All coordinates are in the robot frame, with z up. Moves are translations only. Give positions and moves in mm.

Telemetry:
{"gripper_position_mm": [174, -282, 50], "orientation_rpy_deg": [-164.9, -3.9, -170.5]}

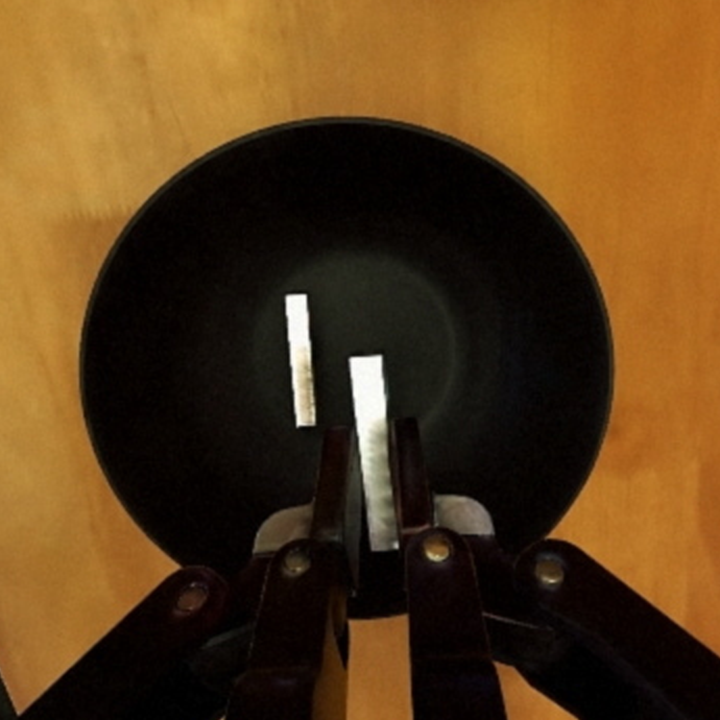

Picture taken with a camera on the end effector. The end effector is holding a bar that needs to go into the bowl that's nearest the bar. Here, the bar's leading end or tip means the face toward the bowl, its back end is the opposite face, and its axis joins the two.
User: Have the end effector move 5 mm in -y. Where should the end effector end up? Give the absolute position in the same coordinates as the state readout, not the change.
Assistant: [174, -287, 50]
